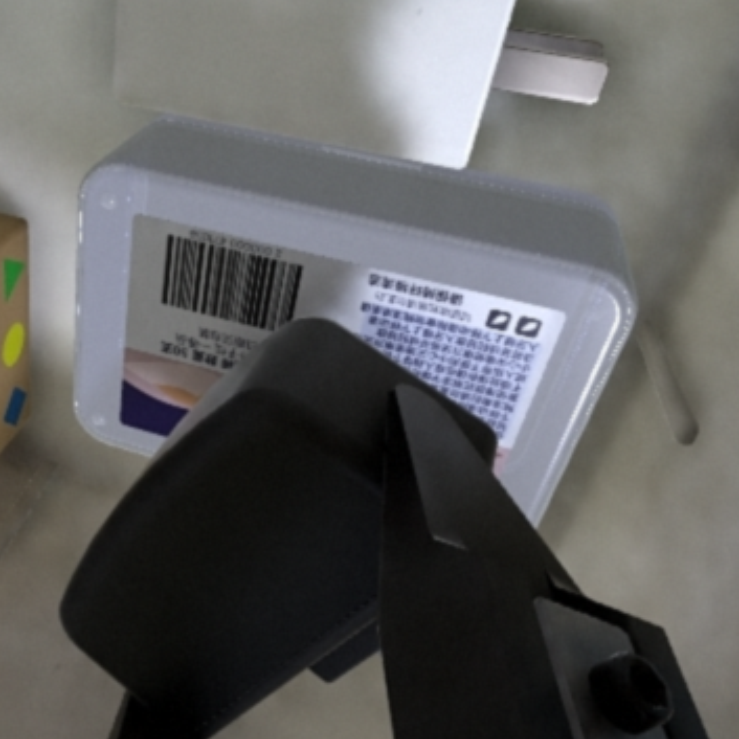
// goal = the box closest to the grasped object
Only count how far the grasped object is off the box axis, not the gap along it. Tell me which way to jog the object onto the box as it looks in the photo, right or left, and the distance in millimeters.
Left, 0.6 millimeters
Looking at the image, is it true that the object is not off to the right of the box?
No
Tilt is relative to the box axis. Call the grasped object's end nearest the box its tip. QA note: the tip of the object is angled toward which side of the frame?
Right
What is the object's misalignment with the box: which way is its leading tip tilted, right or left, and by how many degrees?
Right, 5 degrees
